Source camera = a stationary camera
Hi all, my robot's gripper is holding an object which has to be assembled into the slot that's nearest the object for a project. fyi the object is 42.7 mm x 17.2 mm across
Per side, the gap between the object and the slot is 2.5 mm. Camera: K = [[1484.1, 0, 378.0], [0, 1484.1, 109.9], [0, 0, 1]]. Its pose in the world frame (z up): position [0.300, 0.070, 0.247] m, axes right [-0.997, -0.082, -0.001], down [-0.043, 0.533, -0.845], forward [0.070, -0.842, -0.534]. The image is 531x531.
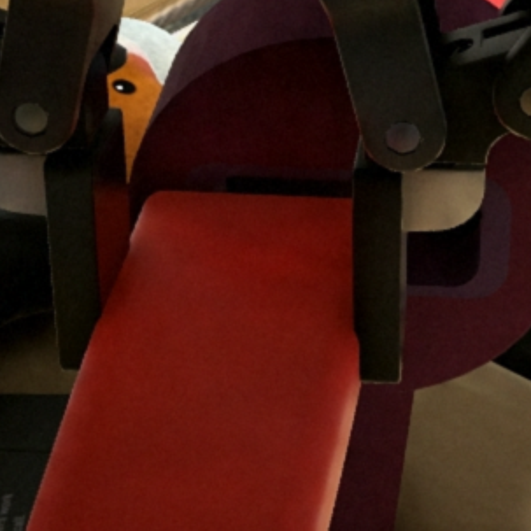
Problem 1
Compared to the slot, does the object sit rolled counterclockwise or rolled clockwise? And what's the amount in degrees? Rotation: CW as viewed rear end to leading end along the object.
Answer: 0°
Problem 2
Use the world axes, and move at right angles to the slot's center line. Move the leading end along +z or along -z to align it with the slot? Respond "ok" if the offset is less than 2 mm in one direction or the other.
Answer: ok
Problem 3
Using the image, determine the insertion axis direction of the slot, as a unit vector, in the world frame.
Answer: [0.00, -1.00, 0.00]
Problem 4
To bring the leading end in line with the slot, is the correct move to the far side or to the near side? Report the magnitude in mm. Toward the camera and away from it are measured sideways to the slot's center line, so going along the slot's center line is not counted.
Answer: 3 mm to the near side
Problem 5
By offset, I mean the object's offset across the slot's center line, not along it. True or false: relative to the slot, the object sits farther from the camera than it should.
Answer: True
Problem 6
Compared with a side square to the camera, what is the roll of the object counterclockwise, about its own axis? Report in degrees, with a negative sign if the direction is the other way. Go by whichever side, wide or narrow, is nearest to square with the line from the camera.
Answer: 16
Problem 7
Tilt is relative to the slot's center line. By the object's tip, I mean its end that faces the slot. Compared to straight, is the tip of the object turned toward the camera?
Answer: No
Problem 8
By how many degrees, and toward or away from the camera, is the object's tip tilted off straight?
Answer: 8 degrees, away from the camera.
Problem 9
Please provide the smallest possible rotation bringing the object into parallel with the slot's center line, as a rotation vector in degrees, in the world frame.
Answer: [-8, 0, 0]
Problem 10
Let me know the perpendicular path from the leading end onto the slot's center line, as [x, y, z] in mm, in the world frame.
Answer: [-14.5, 0.0, 0.6]
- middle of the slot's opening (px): [345, 232]
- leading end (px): [263, 236]
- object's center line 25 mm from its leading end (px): [241, 311]
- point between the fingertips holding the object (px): [238, 349]
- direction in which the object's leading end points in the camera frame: [0.08, -0.40, 0.91]
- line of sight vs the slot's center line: 37°
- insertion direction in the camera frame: [0.08, -0.53, 0.84]
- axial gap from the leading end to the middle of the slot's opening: 2 mm
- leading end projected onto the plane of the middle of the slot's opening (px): [265, 230]
